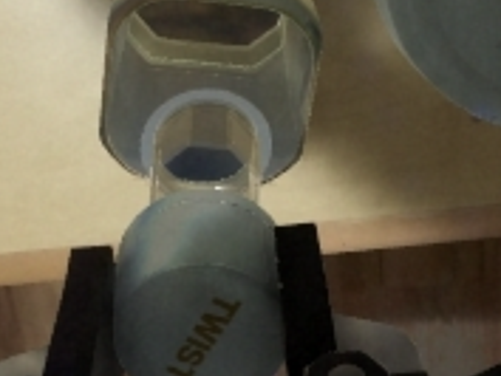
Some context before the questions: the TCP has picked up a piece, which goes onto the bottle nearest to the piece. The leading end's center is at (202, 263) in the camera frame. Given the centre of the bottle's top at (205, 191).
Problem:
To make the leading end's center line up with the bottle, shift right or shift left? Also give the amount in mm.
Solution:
Right, 0.3 mm
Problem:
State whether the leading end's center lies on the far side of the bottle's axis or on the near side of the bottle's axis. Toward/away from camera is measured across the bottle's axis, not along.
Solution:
Near side
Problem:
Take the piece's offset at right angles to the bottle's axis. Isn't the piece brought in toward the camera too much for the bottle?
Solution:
Yes
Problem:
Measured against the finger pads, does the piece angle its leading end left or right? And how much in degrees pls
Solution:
0°
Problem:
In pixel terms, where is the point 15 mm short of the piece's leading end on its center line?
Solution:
(201, 314)
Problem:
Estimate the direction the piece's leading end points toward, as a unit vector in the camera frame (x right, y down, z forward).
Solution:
[0.01, -0.32, 0.95]
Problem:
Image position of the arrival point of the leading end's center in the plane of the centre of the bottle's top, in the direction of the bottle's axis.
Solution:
(204, 161)
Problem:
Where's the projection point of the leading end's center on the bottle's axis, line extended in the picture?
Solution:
(202, 298)
